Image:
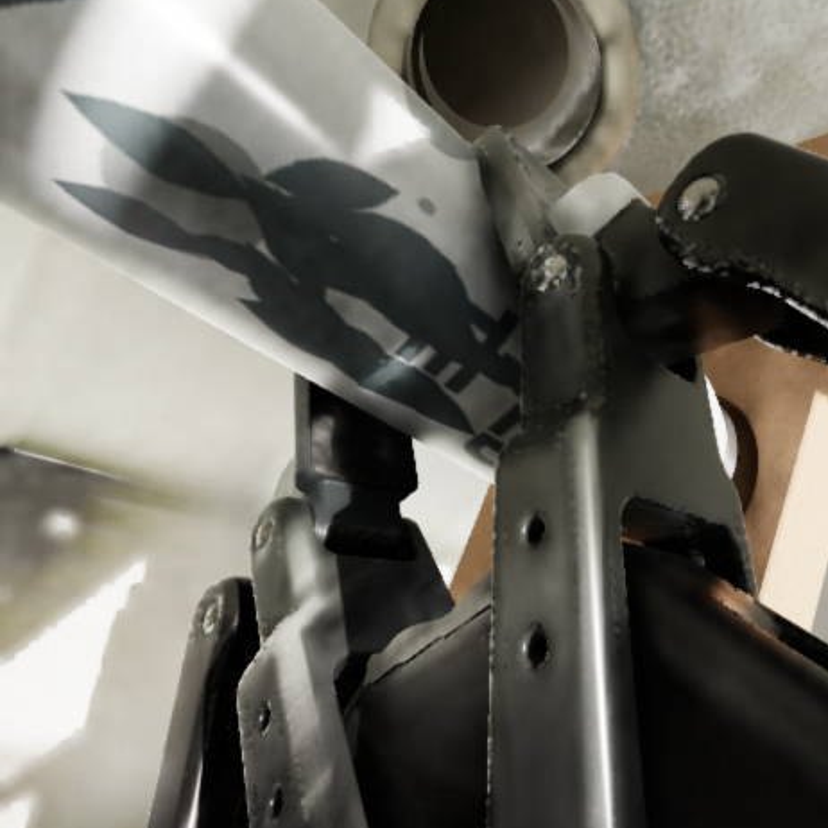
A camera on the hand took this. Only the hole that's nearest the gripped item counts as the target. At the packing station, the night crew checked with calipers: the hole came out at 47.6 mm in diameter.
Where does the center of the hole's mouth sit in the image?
(684, 473)

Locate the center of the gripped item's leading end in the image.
(664, 464)

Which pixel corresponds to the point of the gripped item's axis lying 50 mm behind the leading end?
(528, 363)

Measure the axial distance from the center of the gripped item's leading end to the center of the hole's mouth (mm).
12 mm

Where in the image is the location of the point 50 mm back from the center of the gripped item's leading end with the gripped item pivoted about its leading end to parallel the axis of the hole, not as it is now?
(507, 394)

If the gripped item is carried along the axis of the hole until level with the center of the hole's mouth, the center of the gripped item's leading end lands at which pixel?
(695, 478)

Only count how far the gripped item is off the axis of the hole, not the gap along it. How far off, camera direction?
4 mm too close to the camera.

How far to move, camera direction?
4 mm away from the camera.

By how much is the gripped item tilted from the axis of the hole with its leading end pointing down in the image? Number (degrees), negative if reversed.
+9

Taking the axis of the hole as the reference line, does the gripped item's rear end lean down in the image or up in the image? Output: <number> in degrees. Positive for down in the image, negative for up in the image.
-9

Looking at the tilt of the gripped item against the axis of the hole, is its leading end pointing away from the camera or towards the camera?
away

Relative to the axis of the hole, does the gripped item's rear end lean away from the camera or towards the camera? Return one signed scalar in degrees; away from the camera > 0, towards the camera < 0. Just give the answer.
-2
